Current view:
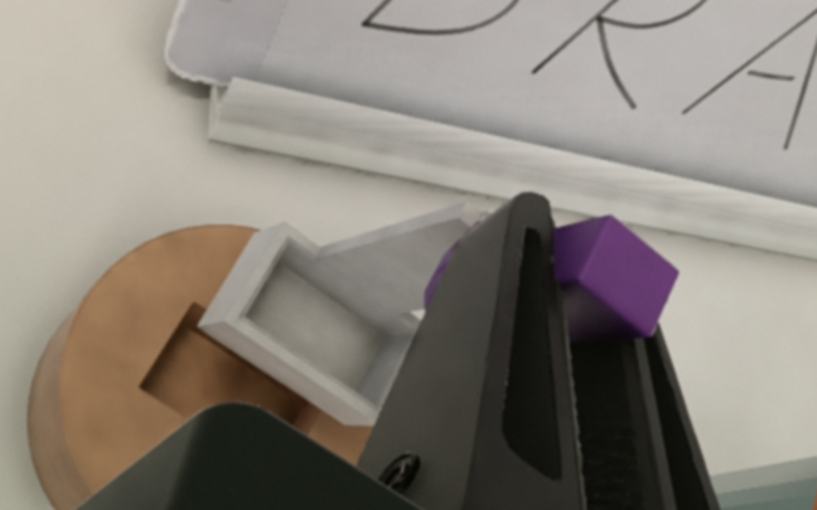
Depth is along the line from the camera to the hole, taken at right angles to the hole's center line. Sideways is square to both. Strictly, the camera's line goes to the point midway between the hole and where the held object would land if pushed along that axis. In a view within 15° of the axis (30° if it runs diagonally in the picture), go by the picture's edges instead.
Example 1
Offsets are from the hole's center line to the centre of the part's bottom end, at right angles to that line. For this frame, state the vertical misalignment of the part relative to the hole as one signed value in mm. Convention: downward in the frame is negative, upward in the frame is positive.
+4.2 mm
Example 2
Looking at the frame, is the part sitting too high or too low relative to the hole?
Too high
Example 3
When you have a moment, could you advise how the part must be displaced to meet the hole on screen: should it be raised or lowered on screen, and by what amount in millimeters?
Lowered, 4.2 mm
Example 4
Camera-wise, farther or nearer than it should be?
Farther
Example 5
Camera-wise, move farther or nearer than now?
Nearer
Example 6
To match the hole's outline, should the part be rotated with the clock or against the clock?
with
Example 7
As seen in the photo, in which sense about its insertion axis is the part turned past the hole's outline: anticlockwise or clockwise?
anticlockwise
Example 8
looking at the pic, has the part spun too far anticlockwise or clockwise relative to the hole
anticlockwise
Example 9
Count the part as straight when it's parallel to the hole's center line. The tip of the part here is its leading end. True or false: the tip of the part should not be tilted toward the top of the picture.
True
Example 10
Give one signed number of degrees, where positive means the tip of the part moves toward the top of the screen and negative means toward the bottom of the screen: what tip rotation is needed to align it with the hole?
-9
